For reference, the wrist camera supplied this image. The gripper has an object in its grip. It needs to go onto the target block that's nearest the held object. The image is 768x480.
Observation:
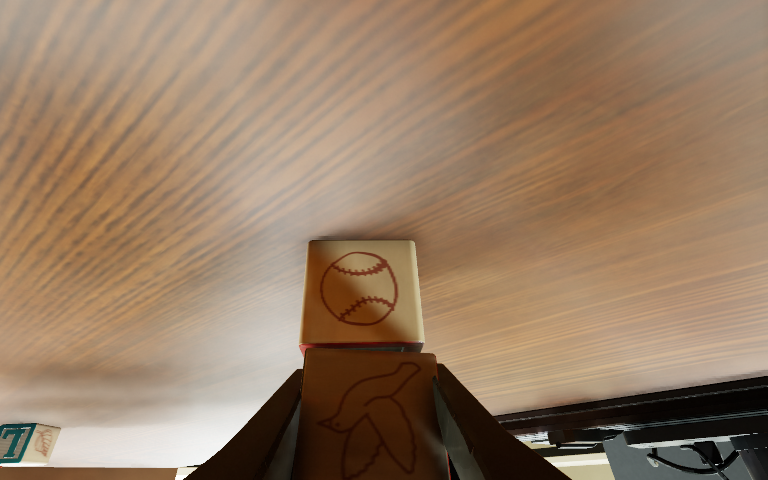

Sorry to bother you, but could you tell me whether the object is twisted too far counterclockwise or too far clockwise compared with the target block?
Clockwise

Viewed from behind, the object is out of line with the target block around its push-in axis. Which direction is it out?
Clockwise

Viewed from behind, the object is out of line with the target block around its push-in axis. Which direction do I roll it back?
Counterclockwise

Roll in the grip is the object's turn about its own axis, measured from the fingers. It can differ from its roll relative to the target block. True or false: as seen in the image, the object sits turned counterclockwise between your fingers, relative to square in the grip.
False

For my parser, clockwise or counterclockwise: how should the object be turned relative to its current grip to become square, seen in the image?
counterclockwise

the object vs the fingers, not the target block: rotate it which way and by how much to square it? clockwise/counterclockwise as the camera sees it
counterclockwise, 8°

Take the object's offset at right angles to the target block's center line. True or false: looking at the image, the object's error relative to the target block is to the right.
True

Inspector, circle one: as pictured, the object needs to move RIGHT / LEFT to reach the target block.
Left

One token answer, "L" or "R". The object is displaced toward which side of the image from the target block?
R

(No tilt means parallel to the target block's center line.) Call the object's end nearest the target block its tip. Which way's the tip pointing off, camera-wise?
Away from the camera.

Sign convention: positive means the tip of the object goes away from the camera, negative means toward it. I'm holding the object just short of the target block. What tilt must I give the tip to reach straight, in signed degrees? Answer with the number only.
-7
